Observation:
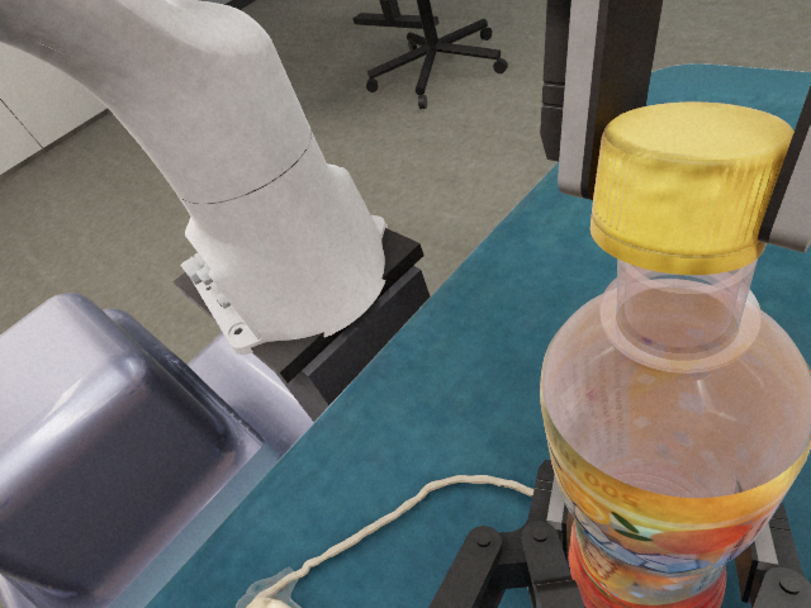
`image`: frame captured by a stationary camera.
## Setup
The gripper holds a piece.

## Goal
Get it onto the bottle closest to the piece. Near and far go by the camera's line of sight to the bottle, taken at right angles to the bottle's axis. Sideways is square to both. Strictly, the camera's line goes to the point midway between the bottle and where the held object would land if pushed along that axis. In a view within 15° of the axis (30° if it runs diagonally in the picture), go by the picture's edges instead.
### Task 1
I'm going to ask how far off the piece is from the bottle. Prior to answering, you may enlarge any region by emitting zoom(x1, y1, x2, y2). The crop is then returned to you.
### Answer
zoom(511, 50, 811, 350)
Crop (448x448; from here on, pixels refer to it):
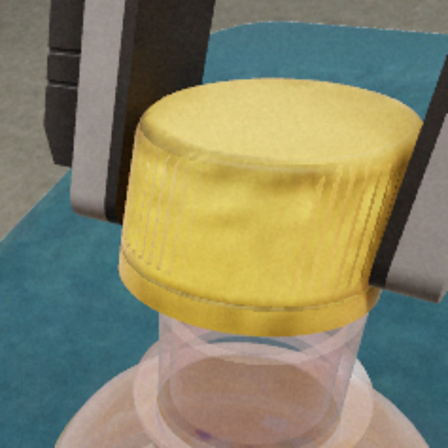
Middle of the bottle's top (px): (259, 295)
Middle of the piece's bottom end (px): (242, 270)
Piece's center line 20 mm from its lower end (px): (275, 117)
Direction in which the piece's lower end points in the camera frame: [0.11, 0.80, 0.59]
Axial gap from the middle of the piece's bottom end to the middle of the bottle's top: 6.0 mm
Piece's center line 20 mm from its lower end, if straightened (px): (259, 136)
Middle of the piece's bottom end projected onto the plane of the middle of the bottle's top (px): (238, 304)

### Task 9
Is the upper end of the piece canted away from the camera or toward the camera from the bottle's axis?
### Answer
Away

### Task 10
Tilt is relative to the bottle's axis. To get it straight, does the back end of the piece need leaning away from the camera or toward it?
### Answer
Toward the camera

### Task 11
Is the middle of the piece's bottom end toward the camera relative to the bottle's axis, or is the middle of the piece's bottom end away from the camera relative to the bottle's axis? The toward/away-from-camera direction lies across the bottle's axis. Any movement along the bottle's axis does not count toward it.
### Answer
Toward

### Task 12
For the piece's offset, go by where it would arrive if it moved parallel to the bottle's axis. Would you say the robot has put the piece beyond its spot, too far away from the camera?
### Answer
No
